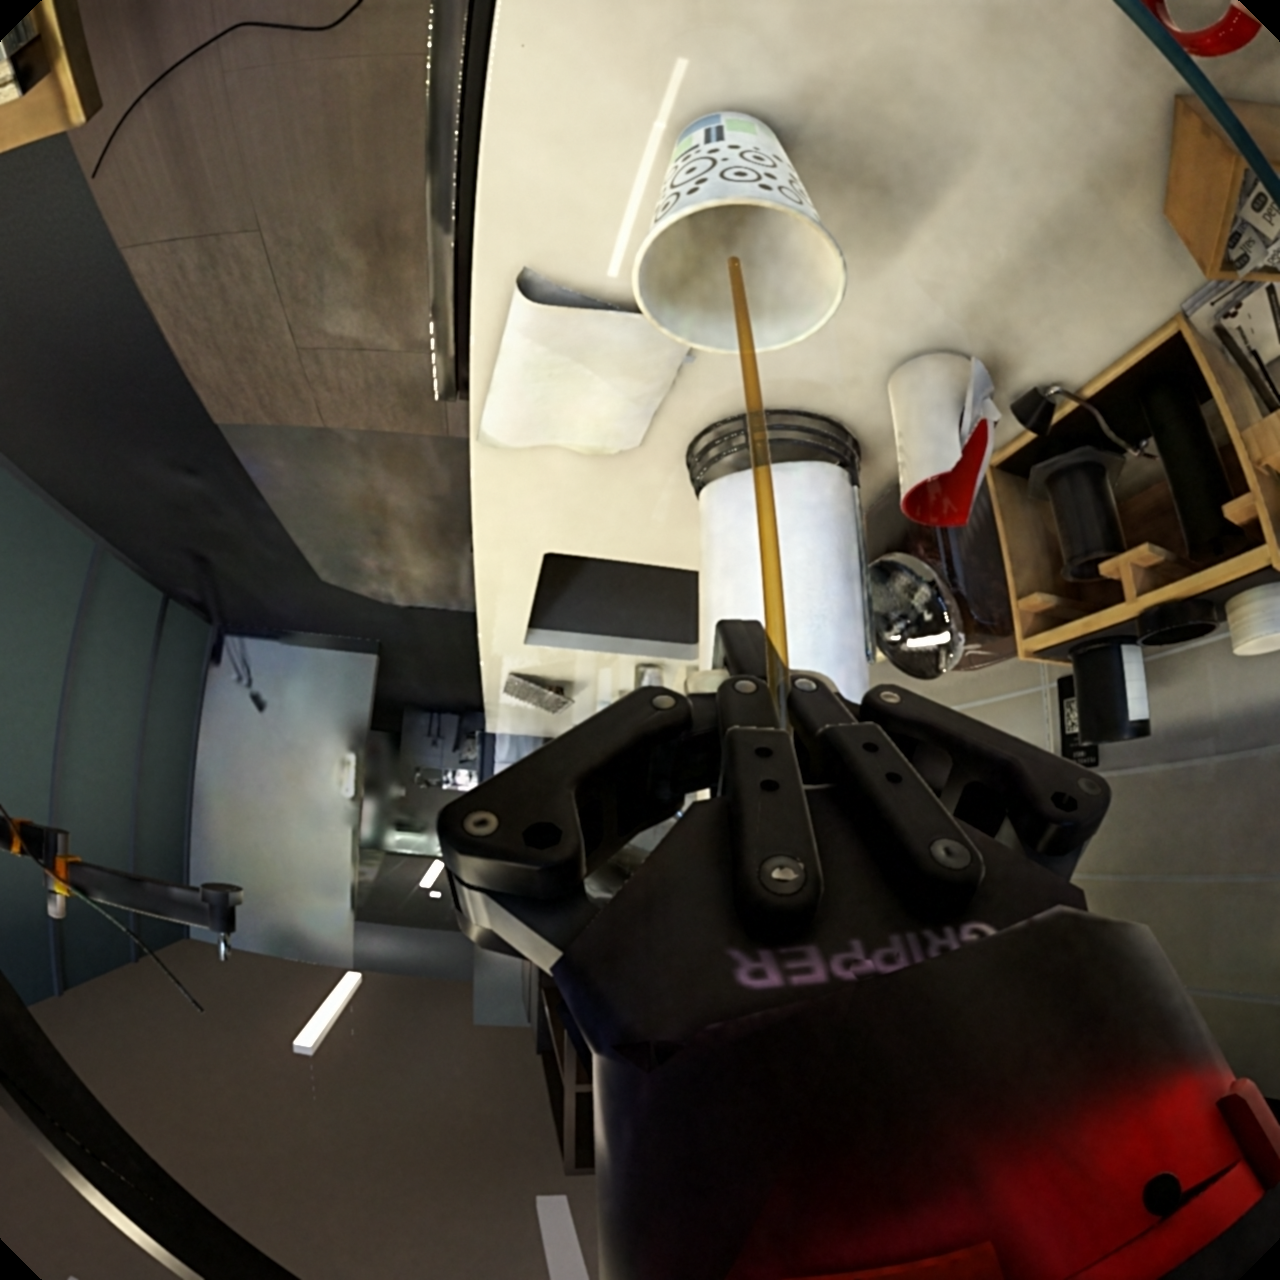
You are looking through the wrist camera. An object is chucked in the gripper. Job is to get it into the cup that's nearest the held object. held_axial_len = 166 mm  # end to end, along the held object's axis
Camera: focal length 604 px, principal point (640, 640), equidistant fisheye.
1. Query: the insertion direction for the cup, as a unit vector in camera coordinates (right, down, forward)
[0.04, -0.97, 0.26]

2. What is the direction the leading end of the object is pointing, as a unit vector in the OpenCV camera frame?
[0.01, -0.94, 0.34]

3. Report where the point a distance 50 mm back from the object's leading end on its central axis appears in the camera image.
(747, 355)

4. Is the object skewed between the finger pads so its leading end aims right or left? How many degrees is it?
right, 1°

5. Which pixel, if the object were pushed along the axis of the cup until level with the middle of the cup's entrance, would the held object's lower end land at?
(729, 221)

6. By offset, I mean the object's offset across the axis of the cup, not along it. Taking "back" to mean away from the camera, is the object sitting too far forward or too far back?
too far forward

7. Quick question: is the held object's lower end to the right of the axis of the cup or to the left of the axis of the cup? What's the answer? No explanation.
left

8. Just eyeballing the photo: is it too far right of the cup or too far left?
It's too far left.

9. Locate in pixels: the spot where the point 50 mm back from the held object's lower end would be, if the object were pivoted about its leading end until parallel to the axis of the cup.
(741, 364)

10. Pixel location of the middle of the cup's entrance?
(741, 285)

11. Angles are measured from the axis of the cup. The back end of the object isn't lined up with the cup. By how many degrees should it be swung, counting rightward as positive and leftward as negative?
-2°

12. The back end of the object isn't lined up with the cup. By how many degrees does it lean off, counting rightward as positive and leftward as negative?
+2°

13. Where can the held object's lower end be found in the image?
(733, 260)

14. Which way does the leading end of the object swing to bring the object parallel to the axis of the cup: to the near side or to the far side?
near side
